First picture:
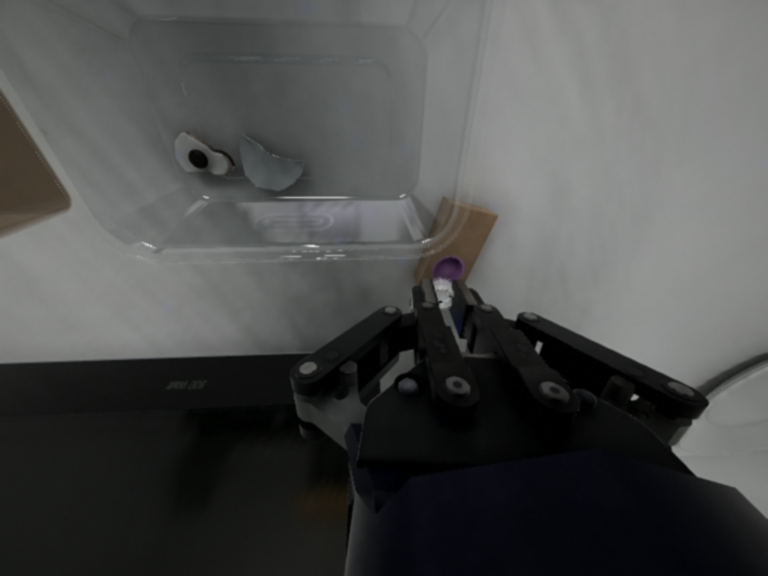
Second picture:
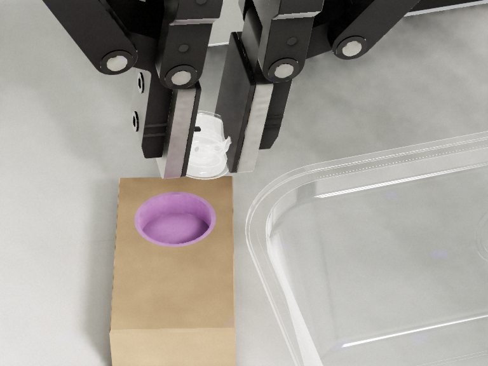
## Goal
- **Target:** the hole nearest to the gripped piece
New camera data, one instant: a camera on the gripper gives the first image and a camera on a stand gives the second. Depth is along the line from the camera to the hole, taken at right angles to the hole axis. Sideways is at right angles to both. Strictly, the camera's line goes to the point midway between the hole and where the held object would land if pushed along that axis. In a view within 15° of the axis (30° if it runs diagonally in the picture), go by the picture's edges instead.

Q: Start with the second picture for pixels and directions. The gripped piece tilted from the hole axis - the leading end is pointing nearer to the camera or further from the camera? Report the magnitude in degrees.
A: 6 degrees nearer

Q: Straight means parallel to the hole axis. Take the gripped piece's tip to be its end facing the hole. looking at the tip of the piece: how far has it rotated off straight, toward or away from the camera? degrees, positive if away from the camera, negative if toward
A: -6°

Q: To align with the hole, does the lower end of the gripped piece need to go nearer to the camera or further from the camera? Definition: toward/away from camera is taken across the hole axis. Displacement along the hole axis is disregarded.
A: Nearer

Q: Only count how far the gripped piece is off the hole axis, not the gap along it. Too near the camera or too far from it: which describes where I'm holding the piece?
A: Too far from it.

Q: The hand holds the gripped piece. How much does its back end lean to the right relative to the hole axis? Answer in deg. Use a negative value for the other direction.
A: +11

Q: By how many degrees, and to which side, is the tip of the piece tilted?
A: 11° to the left

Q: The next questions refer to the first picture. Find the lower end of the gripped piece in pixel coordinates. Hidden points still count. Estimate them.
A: (441,288)

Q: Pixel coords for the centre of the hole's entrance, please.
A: (447,270)

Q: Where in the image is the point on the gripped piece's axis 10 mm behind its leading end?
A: (441,297)

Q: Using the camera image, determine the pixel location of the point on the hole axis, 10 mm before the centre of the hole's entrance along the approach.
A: (452,277)

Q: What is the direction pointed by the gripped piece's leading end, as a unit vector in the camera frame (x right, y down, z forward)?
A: [0.14, -0.58, 0.80]

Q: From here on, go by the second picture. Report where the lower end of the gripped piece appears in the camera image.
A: (197,162)

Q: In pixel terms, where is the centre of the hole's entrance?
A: (175,218)

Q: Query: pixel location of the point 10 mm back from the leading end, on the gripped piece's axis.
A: (203,133)

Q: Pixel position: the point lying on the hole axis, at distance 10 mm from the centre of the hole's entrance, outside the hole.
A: (174,193)

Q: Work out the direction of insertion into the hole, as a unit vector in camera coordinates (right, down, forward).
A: [0.01, 0.75, 0.66]

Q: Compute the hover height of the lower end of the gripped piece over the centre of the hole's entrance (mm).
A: 16

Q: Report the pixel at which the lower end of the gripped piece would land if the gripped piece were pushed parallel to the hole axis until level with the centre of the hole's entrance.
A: (199,202)

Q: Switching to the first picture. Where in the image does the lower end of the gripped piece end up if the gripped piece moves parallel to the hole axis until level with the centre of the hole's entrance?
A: (435,277)

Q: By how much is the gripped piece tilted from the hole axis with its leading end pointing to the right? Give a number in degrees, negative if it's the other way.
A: +12

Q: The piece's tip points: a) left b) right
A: b
